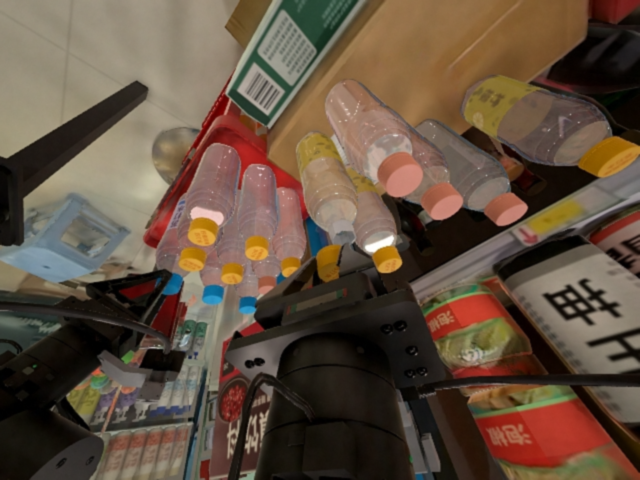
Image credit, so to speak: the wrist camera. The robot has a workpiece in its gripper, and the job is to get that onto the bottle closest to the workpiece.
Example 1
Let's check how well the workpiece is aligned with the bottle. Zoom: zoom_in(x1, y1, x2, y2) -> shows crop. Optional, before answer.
zoom_in(270, 200, 370, 300)
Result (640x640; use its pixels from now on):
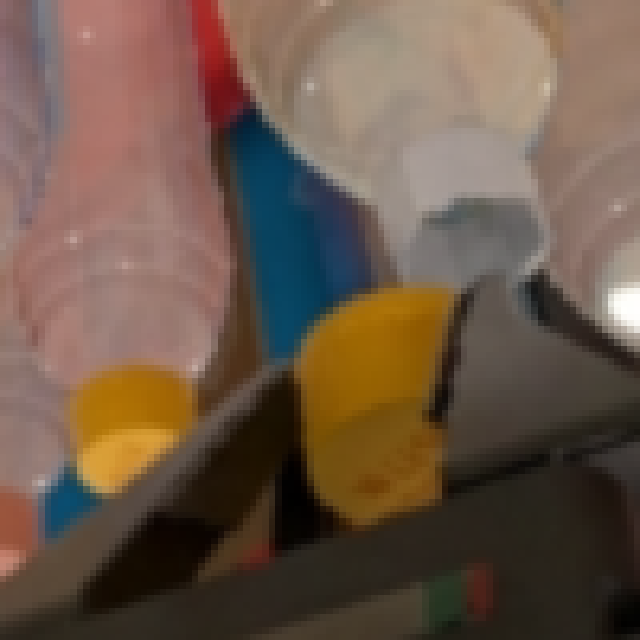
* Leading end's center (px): (406, 362)
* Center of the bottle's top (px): (472, 250)
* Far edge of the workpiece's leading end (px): (427, 428)
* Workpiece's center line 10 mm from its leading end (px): (414, 418)
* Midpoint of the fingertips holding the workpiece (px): (410, 363)
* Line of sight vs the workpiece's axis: 50°
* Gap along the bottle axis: 20 mm
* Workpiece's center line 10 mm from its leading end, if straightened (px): (421, 419)
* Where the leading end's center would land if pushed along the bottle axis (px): (379, 259)
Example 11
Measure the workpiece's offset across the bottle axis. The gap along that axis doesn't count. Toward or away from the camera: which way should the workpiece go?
Away from the camera
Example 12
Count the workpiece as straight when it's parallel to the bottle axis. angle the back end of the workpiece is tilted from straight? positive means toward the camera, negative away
+4°
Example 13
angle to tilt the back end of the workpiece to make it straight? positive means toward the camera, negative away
-4°
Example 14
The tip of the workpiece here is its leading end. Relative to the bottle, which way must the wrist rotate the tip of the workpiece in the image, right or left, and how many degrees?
Left, 5 degrees
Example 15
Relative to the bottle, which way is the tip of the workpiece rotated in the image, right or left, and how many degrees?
Right, 5 degrees
